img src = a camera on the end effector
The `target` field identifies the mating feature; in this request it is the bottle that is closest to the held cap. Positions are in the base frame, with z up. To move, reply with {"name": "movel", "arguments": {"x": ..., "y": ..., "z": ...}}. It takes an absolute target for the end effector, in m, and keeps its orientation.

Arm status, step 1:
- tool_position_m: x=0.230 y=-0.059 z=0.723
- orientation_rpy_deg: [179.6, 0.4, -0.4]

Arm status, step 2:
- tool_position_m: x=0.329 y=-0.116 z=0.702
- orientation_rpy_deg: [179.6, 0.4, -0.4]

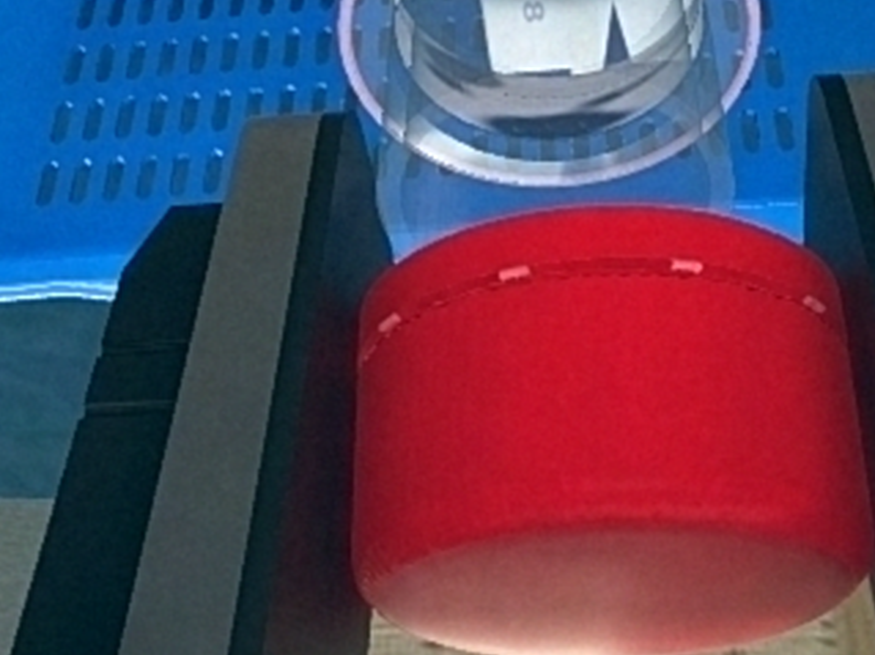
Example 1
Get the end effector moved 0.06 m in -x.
{"name": "movel", "arguments": {"x": 0.269, "y": -0.116, "z": 0.702}}
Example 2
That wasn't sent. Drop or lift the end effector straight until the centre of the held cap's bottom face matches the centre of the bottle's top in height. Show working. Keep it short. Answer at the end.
Now at x=0.329 y=-0.116 z=0.702
Move by x=0.000 y=0.000 z=-0.010
x: 0.329 + 0.000 = 0.329
y: -0.116 + 0.000 = -0.116
z: 0.702 - 0.010 = 0.692
Answer: {"name": "movel", "arguments": {"x": 0.329, "y": -0.116, "z": 0.692}}
